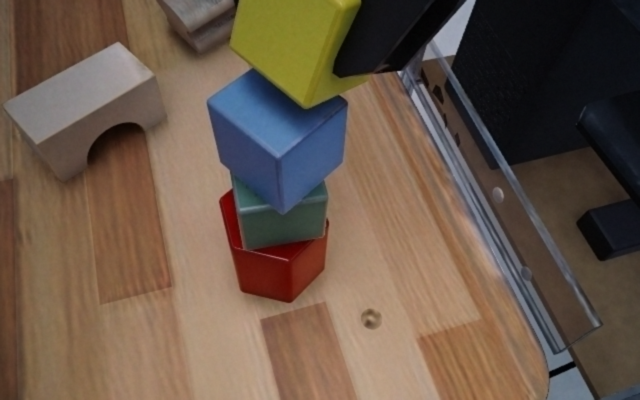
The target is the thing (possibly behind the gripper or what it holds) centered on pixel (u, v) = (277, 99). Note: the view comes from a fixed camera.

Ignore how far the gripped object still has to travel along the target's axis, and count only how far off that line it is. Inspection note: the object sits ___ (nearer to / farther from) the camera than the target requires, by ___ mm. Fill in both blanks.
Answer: Farther from, 5.5 mm

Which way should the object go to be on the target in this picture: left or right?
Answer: left

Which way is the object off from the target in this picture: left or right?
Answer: right

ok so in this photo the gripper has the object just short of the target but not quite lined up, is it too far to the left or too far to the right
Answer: too far to the right

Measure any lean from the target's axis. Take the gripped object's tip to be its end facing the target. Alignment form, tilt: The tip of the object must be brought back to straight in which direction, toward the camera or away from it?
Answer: The tip must be brought back 12.5° away from the camera.

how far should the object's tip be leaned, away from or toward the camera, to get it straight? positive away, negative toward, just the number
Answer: +12.5°

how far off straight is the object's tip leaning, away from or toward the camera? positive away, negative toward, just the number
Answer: -12.5°

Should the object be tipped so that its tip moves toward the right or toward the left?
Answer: Its tip should move toward the right.

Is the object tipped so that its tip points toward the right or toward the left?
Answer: Its tip points toward the left.

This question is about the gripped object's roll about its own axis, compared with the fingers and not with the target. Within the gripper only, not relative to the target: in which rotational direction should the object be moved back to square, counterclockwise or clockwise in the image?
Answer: Counterclockwise

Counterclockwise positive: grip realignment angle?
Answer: +1.6°

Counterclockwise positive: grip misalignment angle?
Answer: -1.6°
